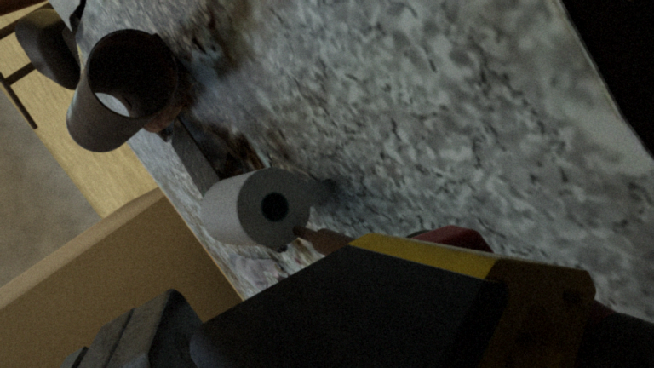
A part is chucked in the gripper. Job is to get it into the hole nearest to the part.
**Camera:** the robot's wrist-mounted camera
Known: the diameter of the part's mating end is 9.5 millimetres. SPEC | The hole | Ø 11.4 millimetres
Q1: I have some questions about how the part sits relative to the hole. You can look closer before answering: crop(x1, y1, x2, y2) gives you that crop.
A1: crop(260, 160, 360, 260)
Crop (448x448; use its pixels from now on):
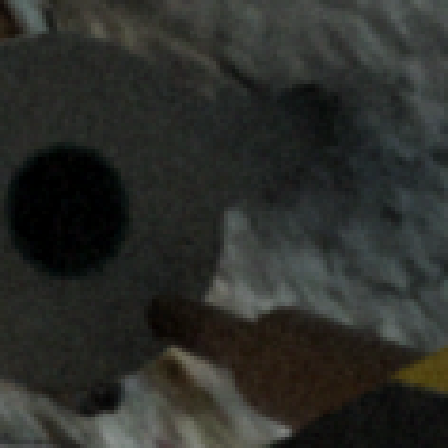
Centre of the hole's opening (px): (68, 210)
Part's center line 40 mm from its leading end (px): (326, 380)
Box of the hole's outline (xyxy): [11, 150, 122, 271]
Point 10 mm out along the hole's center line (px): (111, 206)
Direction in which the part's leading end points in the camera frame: [-0.43, -0.07, 0.90]
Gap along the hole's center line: 1 mm
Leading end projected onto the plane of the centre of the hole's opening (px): (141, 306)
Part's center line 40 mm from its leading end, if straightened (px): (351, 303)
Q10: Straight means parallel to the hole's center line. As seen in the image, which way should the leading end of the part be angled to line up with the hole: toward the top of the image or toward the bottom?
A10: bottom
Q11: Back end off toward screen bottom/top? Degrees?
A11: Toward screen bottom, 9°
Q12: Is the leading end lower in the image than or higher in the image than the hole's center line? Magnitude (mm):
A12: Lower, 9 mm
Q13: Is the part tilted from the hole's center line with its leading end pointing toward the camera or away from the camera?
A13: Away
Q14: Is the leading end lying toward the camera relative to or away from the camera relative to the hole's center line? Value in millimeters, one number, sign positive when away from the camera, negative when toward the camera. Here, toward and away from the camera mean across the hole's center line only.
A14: 7
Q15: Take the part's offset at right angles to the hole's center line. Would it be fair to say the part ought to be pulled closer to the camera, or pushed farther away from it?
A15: pulled
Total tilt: 9°
